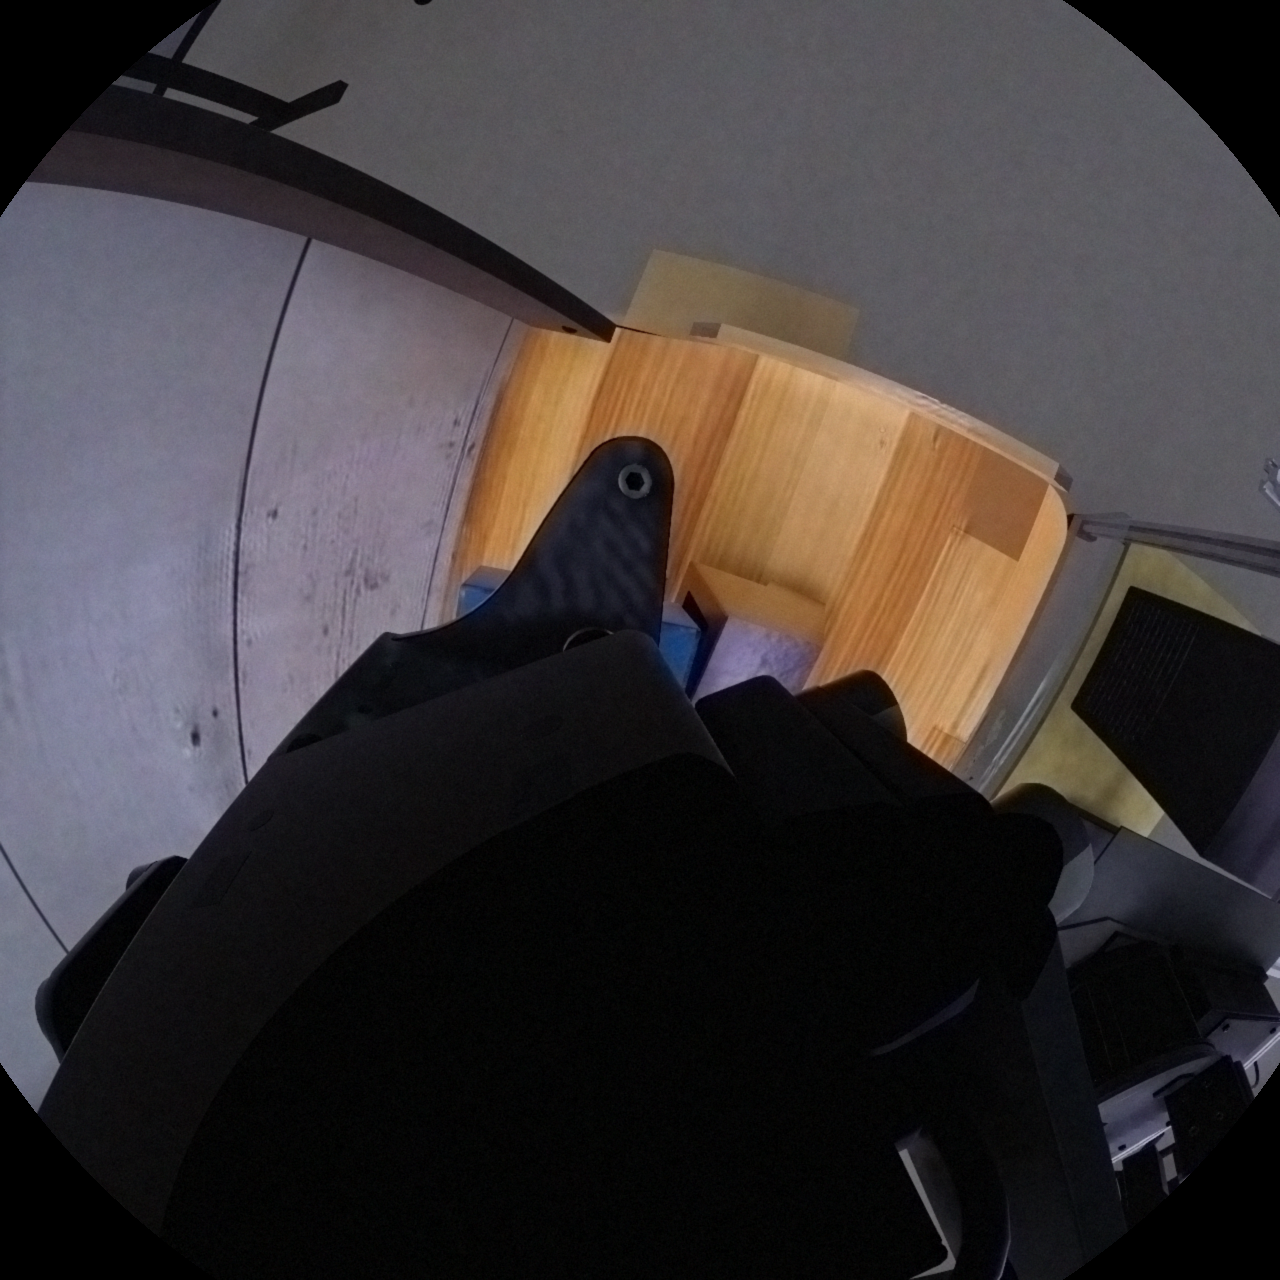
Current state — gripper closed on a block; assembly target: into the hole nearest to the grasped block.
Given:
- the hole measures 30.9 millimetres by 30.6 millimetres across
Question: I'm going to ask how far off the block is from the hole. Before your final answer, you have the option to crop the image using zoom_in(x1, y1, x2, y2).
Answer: zoom_in(540, 520, 860, 840)
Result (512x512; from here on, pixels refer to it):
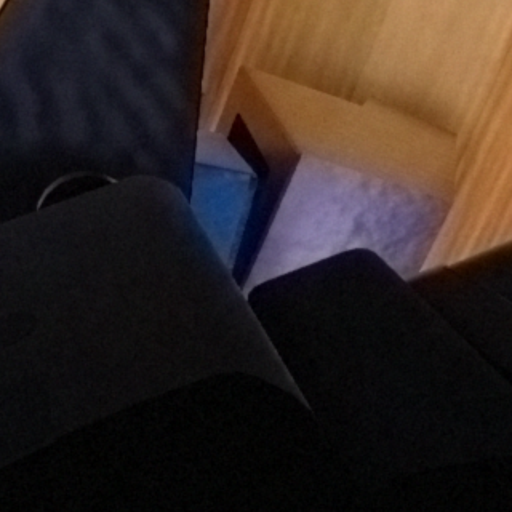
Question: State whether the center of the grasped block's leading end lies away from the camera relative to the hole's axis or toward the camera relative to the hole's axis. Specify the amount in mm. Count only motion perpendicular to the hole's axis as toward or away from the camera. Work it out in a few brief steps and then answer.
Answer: Leading end at (221, 229), hole at (223, 209)
Gap along the axis ≈ 2.7 mm
Pushed straight in, it lands at (235, 233)
Its miss has a component of 18.1 px toward the camera
Scale that way ≈ 1.66 px/mm
Offset = 18.1 / 1.66 = 10.9 mm
Answer: Toward, 10.9 mm
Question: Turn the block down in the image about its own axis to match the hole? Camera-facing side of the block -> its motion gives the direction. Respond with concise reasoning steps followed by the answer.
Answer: Across its leading end, its midline runs from (201, 302) to (242, 153)
Matched to the hole, that would run from (200, 297) to (245, 156)
So it's rolled about 7° up in the image
Answer: Yes
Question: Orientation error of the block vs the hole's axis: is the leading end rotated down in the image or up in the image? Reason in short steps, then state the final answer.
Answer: Leading end at (221, 229)
10 mm back along its center line: (167, 219)
If it were straight, that would be at (168, 215)
The difference has a component of 4.7 px down in the image
At about 5.76 px/mm, that's 4.7 / 5.76 = 0.8 mm
Its back end leans asin(0.8 / 10) = 5° that way, so its leading end points up in the image
Answer: Up
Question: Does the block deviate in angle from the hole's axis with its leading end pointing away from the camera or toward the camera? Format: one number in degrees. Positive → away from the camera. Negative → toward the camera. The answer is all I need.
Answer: -1
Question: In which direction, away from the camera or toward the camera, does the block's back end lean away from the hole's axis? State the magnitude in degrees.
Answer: Away, 1°
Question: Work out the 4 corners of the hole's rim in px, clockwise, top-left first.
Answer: (237, 110), (271, 170), (206, 319), (185, 240)
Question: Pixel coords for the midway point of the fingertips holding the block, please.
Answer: (42, 186)
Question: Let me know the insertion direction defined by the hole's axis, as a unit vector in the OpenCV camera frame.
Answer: [0.94, 0.27, 0.22]
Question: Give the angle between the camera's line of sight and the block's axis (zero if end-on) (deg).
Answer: 74°
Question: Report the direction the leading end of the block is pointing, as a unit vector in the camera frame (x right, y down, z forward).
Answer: [0.96, 0.19, 0.20]
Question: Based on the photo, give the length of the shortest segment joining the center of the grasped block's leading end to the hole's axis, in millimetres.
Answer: 11.5 mm
